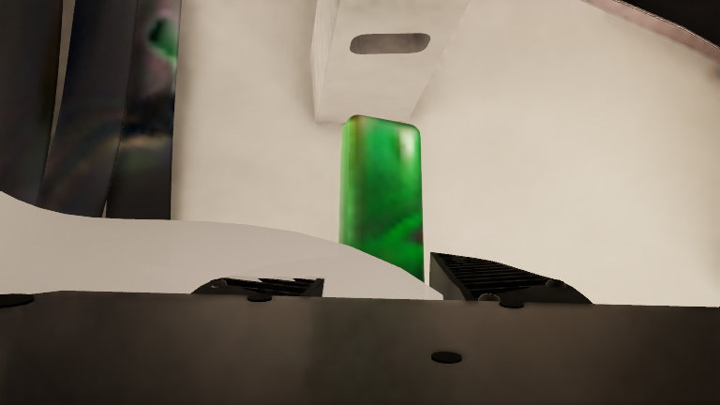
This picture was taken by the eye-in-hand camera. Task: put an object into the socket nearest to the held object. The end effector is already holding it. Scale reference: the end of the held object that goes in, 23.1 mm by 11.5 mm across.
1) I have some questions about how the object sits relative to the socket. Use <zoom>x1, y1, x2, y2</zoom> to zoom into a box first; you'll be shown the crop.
<zoom>190, 0, 540, 350</zoom>
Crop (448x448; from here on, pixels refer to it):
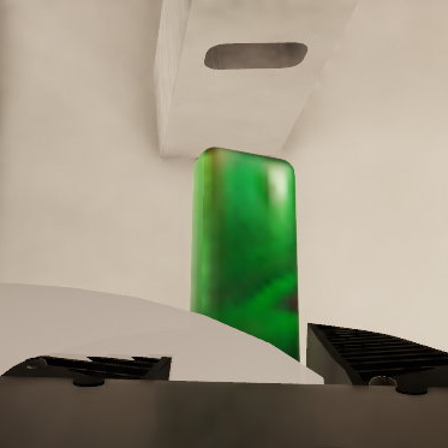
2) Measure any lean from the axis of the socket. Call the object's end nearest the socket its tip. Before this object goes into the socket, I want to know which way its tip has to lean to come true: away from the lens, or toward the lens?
Toward the lens
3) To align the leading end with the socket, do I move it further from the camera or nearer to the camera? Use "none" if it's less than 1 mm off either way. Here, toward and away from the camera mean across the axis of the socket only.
nearer
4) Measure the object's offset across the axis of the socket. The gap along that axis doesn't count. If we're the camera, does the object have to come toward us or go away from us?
toward us
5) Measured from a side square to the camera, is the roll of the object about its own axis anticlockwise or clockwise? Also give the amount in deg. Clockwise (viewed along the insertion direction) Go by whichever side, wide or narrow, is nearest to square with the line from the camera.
clockwise, 19 degrees
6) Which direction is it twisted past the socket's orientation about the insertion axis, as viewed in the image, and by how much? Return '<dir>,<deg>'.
clockwise,11
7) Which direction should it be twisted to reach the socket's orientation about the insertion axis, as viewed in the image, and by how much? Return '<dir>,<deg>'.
counterclockwise,11
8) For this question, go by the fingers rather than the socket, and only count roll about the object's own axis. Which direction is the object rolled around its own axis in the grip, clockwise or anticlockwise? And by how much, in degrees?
clockwise, 20 degrees
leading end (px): (244, 158)
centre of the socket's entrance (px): (255, 56)
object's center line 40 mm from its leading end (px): (241, 324)
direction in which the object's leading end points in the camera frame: [0.03, -0.92, 0.38]
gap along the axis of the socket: 2.36 cm
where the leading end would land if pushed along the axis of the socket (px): (234, 65)
